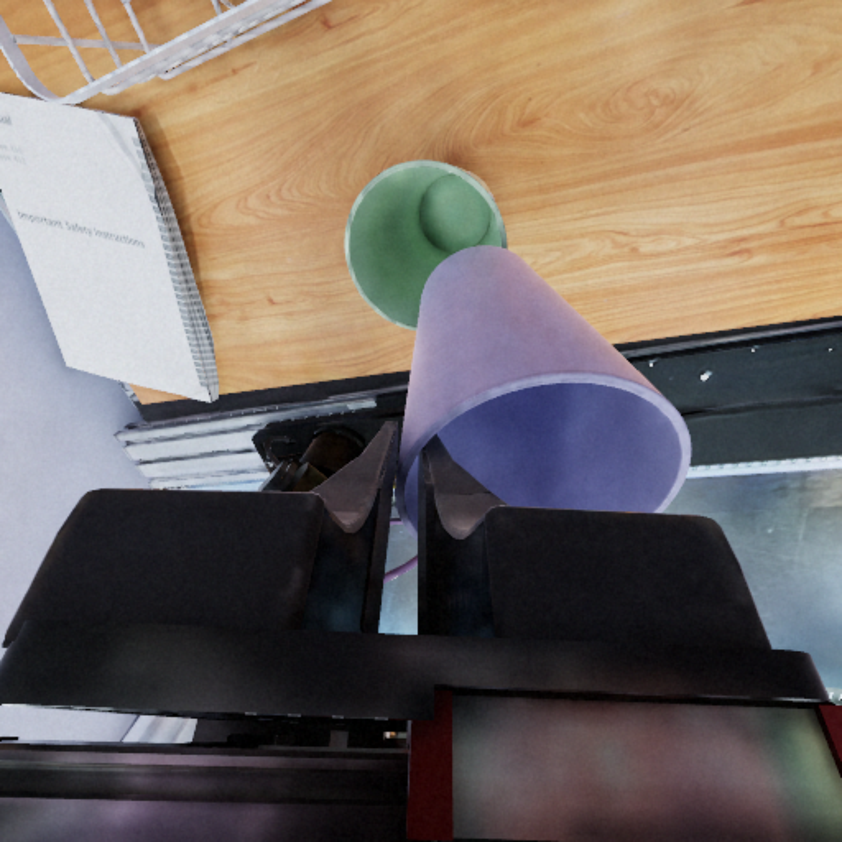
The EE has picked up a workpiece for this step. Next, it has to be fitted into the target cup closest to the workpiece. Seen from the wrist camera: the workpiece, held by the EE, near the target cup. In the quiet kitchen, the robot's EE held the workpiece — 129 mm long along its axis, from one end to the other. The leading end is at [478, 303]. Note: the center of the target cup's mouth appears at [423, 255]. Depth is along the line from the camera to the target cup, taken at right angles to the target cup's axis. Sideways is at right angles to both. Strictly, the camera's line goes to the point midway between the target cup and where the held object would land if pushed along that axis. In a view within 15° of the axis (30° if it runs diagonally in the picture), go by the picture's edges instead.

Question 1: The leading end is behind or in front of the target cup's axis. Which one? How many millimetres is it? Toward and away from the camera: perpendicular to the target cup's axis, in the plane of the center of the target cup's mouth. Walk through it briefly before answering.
Leading end at [478, 303], target cup at [423, 255]
Gap along the axis ≈ 12.6 mm
Pushed straight in, it lands at [480, 295]
Its miss has a component of 8.9 px away from the viewer
Scale that way ≈ 1.86 px/mm
Offset = 8.9 / 1.86 = 4.8 mm
Final answer: behind, 4.8 mm

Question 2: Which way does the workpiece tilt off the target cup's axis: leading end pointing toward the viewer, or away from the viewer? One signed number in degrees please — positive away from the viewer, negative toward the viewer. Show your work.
Leading end at [478, 303]
50 mm back along its center line: [494, 354]
If it were straight, that would be at [468, 341]
The difference has a component of 0.7 px away from the viewer
At about 2.16 px/mm, that's 0.7 / 2.16 = 0.3 mm
Its tail end leans asin(0.3 / 50) = 0° that way
Final answer: 0

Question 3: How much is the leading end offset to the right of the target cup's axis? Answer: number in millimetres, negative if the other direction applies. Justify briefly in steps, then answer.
Leading end at [478, 303], target cup at [423, 255]
Gap along the axis ≈ 12.6 mm
Pushed straight in, it lands at [480, 295]
Its miss has a component of 69.3 px to the right
Scale that way ≈ 1.86 px/mm
Offset = 69.3 / 1.86 = 37.3 mm
Final answer: 37.3

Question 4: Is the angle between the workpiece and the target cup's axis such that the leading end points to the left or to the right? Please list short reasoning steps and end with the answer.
Leading end at [478, 303]
50 mm back along its center line: [494, 354]
If it were straight, that would be at [468, 341]
The difference has a component of 30.0 px to the right
At about 2.28 px/mm, that's 30.0 / 2.28 = 13.2 mm
Its tail end leans asin(13.2 / 50) = 15° that way, so its leading end points to the left
Final answer: left

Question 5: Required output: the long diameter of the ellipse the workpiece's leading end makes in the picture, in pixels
118 px

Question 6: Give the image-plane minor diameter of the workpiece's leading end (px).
104 px

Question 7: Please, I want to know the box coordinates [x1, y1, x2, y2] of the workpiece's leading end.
[421, 244, 536, 352]

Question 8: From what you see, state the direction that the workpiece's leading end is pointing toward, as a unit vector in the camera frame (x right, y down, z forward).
[-0.04, -0.65, 0.76]

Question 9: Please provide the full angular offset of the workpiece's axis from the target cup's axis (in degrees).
15 degrees
